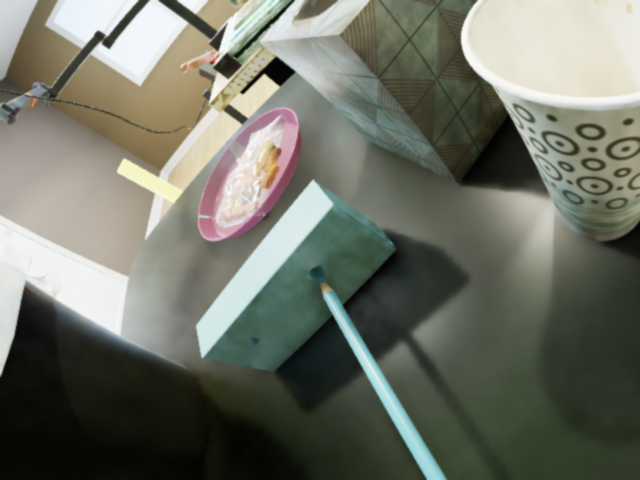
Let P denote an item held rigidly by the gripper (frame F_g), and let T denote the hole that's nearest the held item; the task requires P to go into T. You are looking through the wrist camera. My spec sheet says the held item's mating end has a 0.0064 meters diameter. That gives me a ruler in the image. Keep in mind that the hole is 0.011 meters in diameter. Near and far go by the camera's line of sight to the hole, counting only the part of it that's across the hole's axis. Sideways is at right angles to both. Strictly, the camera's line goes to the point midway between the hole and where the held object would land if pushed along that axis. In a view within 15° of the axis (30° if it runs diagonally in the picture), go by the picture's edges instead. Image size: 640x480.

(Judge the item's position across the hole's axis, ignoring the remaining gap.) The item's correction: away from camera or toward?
Toward the camera.
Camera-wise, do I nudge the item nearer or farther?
nearer
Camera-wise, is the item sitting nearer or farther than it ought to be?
farther
